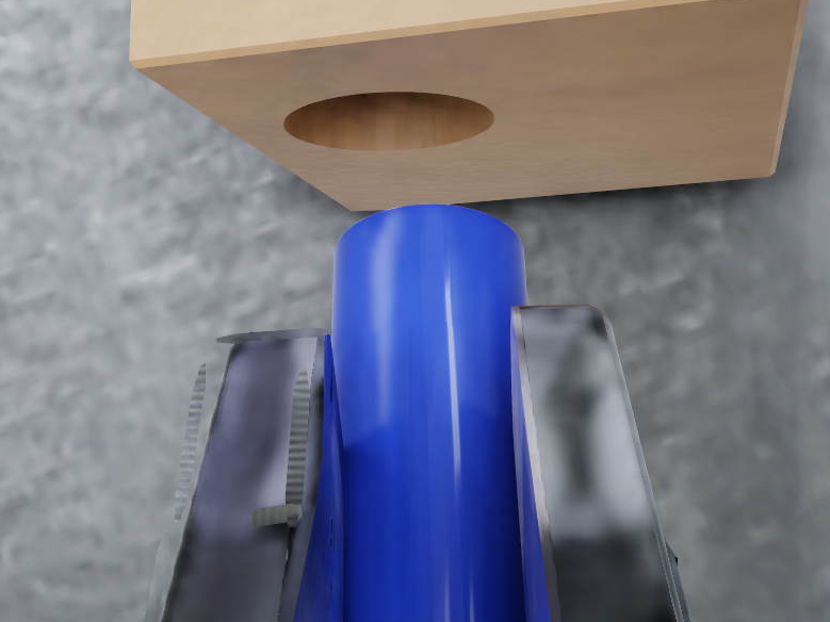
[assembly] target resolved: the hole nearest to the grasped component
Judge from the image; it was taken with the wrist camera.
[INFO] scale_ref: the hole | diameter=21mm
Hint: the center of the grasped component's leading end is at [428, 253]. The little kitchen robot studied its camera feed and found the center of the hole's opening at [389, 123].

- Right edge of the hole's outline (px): [494, 120]
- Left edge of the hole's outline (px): [283, 127]
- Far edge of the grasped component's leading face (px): [428, 299]
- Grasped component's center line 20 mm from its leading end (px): [433, 472]
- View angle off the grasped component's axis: 59°
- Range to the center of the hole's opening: 11.8 cm
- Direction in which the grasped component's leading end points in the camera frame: [-0.01, -0.79, 0.61]
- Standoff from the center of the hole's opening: 14.6 mm
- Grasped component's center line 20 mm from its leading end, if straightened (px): [438, 488]
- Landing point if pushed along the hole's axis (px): [422, 97]
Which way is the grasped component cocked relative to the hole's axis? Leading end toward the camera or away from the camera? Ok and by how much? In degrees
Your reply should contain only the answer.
21° away
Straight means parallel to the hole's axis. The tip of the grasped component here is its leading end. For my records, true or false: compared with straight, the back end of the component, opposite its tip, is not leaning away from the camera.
True
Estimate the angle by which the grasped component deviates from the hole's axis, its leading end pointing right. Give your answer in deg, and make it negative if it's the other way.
1
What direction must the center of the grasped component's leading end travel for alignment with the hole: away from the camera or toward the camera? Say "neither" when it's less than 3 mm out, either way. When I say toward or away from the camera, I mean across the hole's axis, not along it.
Away
